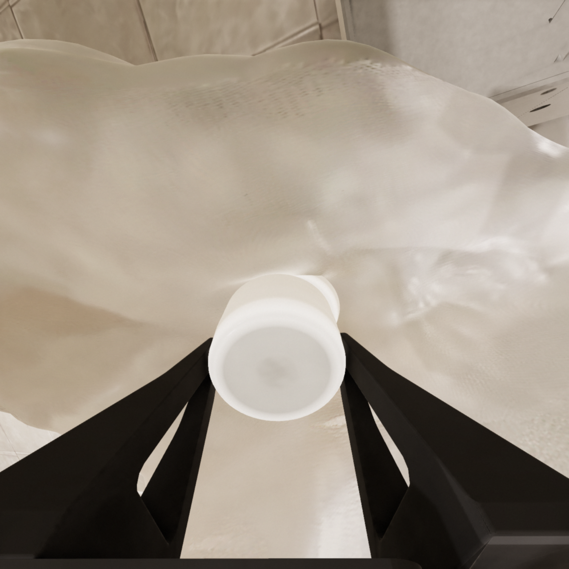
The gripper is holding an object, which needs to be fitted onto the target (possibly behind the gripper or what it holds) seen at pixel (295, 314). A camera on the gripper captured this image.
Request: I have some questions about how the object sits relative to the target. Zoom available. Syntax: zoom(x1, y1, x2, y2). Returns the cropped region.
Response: zoom(210, 190, 410, 390)
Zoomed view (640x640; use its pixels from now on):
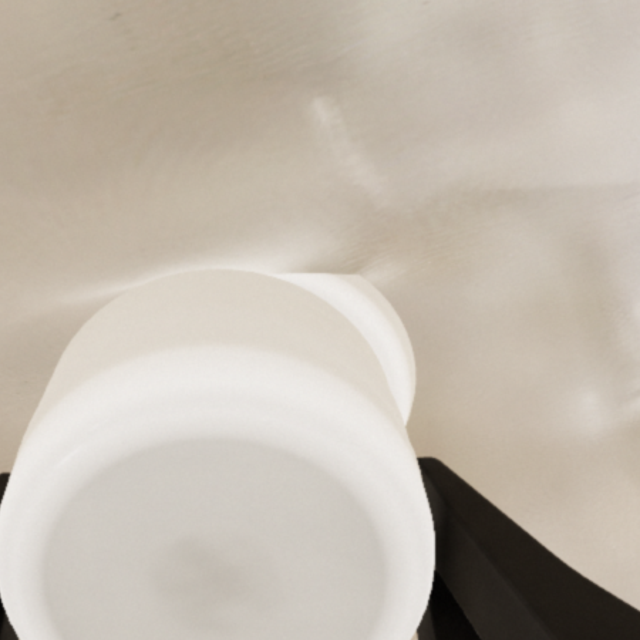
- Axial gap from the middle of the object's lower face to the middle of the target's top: 39.7 mm
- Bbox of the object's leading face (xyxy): [45, 270, 393, 573]
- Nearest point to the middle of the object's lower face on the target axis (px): (212, 494)
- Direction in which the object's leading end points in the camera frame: [0.00, -0.37, 0.93]
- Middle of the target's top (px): (273, 400)
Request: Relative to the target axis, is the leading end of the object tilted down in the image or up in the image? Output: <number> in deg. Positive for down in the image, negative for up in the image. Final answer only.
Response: -5.6
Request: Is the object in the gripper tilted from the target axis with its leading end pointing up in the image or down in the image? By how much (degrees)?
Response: 5.6 degrees up
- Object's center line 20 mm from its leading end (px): (217, 511)
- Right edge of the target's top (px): (398, 414)
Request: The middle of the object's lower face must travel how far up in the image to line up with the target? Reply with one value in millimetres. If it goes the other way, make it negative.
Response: -10.6
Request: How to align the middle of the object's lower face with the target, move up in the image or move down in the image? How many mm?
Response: 10.6 mm down
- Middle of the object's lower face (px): (219, 433)
